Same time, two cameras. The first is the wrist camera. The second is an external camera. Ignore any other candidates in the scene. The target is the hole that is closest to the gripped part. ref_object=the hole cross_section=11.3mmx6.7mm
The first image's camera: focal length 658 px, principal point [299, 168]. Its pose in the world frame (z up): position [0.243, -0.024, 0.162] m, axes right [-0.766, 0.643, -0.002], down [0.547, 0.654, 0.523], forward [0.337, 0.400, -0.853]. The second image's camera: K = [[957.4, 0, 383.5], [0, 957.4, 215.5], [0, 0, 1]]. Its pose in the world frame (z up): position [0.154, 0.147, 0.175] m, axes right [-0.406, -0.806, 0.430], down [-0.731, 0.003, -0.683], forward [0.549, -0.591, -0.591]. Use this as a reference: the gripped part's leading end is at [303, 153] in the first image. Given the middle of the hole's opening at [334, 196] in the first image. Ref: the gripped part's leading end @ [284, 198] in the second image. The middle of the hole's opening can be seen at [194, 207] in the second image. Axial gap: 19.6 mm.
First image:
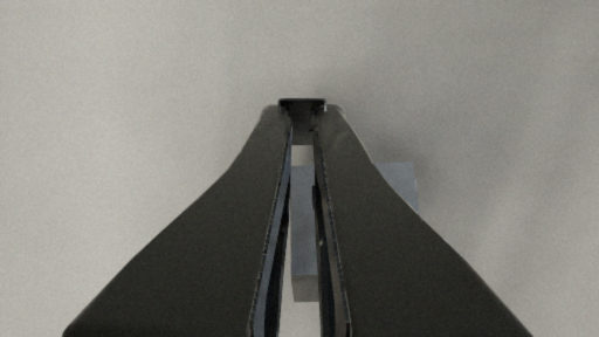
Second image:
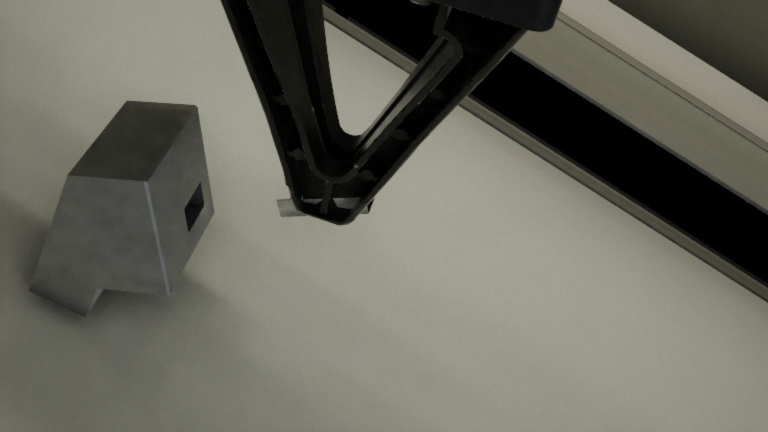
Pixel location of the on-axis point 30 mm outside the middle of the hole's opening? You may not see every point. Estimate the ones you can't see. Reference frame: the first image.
[335, 127]
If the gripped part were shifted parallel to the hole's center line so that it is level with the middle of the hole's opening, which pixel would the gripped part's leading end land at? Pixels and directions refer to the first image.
[306, 195]
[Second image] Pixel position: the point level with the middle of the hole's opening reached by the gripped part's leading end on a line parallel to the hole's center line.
[204, 192]
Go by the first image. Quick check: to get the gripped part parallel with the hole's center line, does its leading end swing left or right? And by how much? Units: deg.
1° right
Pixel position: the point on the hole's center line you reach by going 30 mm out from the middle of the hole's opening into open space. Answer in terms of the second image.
[320, 217]
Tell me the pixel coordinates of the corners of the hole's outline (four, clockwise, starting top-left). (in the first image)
[311, 185], [356, 183], [358, 207], [311, 209]
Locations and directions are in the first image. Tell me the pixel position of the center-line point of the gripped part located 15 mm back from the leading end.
[302, 123]
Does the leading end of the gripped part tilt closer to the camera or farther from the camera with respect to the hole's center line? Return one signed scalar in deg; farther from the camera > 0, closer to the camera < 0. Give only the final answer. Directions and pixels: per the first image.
8
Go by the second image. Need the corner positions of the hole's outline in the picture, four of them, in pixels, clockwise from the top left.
[200, 181], [204, 205], [188, 233], [184, 209]
